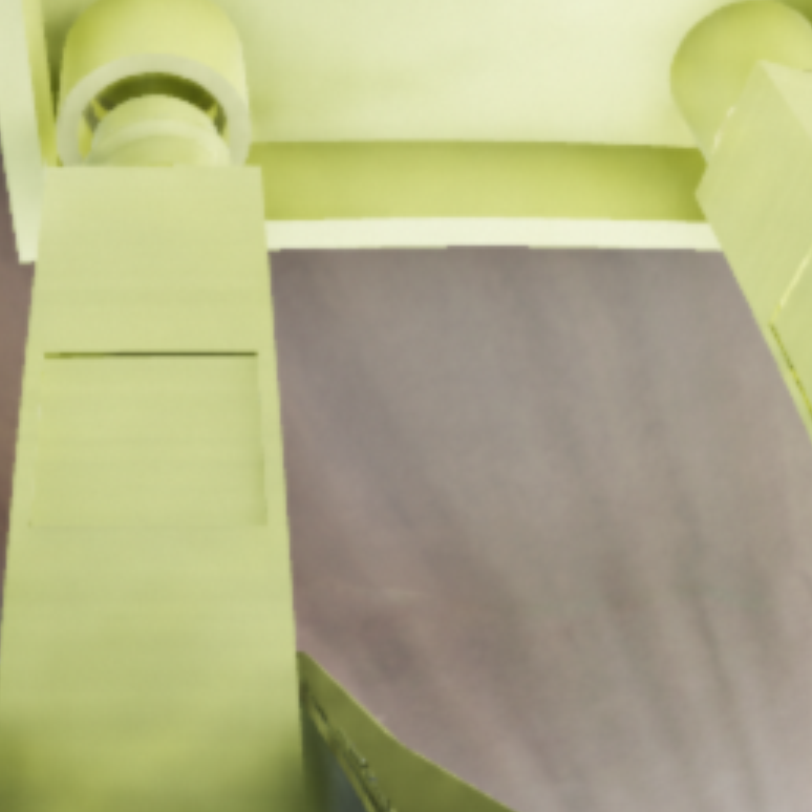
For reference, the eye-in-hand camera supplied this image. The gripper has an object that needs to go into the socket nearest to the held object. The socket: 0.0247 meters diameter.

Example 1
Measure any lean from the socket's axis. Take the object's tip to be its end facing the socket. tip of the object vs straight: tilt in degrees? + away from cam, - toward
-3.0°
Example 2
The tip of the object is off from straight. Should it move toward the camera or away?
away
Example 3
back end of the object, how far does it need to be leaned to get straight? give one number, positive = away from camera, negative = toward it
-3.0°
